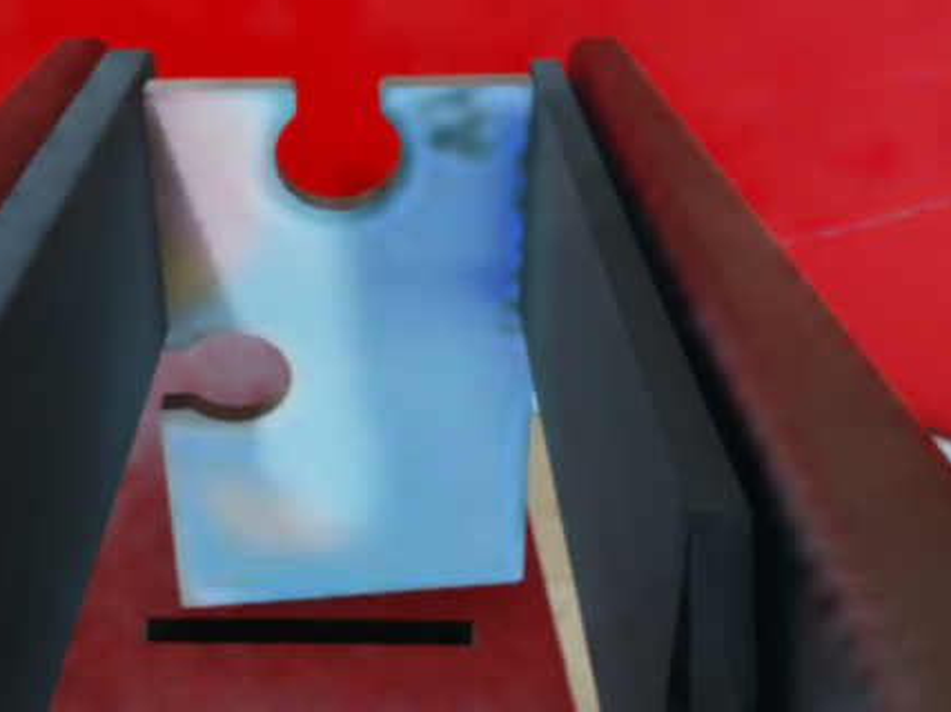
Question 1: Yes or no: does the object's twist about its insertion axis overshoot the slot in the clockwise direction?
No

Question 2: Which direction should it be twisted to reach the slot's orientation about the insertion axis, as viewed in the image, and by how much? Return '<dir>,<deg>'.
clockwise,3

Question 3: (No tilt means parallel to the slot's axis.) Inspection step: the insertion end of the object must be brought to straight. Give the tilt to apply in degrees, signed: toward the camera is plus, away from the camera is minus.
15°

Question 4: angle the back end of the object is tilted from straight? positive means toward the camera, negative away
+15°

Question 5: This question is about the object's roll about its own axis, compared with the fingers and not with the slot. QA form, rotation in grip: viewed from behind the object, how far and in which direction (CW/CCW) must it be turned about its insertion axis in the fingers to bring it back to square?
3° CW

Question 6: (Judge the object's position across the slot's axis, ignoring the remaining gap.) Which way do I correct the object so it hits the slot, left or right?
left

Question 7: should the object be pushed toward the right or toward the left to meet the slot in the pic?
toward the left

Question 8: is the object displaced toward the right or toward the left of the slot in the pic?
toward the right

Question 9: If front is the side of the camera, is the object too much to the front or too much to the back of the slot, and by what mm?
Too much to the front, 6.2 mm.

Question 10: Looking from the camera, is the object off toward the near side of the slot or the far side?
Near side
